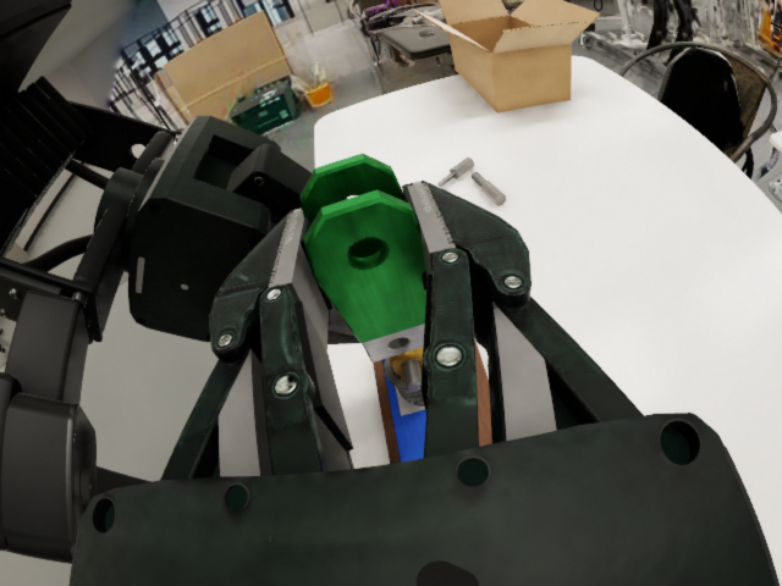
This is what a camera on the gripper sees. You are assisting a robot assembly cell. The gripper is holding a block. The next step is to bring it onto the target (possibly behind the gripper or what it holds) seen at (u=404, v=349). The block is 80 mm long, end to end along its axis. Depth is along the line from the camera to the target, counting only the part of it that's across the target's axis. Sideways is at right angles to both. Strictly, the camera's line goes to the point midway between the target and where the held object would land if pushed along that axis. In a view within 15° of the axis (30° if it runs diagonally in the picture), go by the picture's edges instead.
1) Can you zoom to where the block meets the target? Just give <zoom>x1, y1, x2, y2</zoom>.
<zoom>310, 270, 440, 400</zoom>
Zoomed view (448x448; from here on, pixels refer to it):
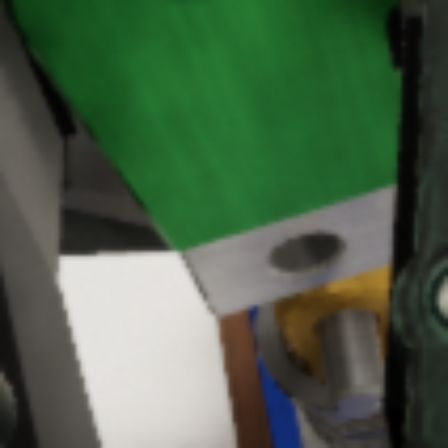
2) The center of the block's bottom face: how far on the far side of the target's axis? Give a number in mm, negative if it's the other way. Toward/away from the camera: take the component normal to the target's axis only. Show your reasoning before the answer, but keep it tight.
Leading end at (296, 223), target at (325, 273)
Gap along the axis ≈ 14.8 mm
Pushed straight on, it lands at (323, 272)
Its miss has a component of 2.0 px farther from the camera
Scale that way ≈ 6.52 px/mm
Offset = 2.0 / 6.52 = 0.3 mm
So: +0.3
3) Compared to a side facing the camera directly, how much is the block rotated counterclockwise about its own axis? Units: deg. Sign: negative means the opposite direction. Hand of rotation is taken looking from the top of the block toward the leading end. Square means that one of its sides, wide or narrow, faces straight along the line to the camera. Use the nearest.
-1
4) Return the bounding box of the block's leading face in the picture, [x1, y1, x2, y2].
[180, 131, 420, 321]
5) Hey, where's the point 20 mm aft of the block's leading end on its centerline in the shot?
(266, 136)
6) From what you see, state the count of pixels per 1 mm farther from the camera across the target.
6.5
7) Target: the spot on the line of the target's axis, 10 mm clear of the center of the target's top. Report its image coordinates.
(308, 241)
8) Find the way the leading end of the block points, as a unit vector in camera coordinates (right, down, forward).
[0.18, 0.58, 0.79]
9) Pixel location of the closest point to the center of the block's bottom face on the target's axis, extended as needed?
(299, 224)
